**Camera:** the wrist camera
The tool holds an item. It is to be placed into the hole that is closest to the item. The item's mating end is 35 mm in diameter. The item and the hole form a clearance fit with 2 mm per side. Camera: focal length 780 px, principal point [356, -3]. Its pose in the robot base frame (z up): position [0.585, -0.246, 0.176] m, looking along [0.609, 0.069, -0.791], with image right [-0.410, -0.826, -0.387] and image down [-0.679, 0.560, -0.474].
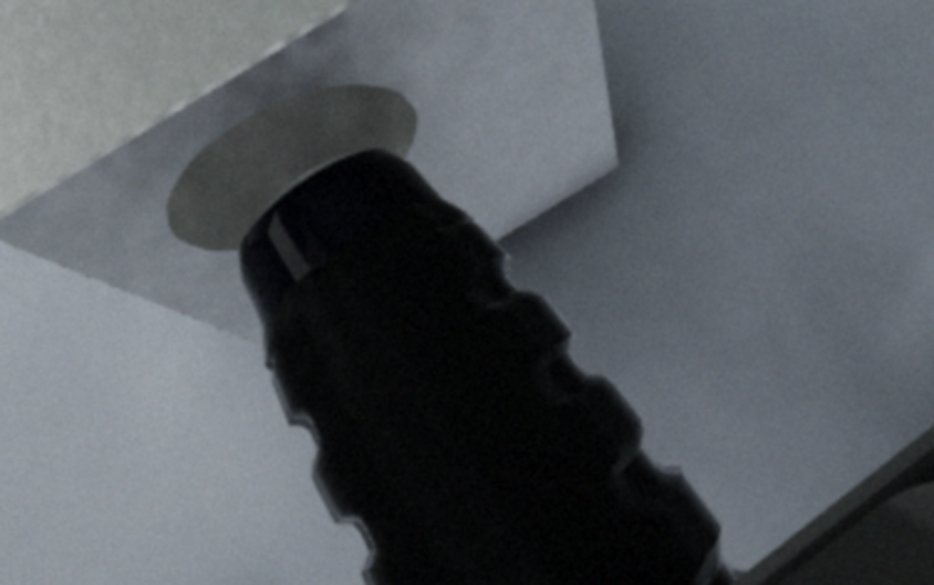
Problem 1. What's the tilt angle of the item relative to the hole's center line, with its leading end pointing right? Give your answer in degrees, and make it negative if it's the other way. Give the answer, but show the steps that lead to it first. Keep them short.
Leading end at [308, 191]
30 mm back along its center line: [438, 391]
If it were straight, that would be at [405, 407]
The difference has a component of 37.0 px right
At about 8.57 px/mm, that's 37.0 / 8.57 = 4.3 mm
Its tail end leans asin(4.3 / 30) = 8° that way, so its leading end points left
So: -8

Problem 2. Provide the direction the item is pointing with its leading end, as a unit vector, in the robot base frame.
[0.98, 0.10, 0.16]

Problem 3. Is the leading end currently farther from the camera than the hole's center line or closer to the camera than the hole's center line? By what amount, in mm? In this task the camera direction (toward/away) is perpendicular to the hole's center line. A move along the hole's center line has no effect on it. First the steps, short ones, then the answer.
Leading end at [308, 191], hole at [298, 174]
Gap along the axis ≈ 5.0 mm
Pushed straight in, it lands at [295, 162]
Its miss has a component of 11.8 px closer to the camera
Scale that way ≈ 3.35 px/mm
Offset = 11.8 / 3.35 = 3.5 mm
So: closer, 3.5 mm

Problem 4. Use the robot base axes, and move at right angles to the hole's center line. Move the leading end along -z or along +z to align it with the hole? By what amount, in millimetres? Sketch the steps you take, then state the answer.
Move right ≈ -0.3 mm, along [0.00, -0.96, -0.28]
Move farther from the camera ≈ 3.5 mm, along [0.00, 0.28, -0.96]
z: -0.3 × -0.28 + 3.5 × -0.96 = -3.3 mm
So: -z, 3.3 mm

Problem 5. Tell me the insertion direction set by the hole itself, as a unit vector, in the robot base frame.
[1.00, 0.00, 0.00]

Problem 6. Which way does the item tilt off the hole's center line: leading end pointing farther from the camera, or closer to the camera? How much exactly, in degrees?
closer, 7 degrees
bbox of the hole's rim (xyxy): [167, 85, 416, 251]
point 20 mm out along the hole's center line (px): [354, 299]
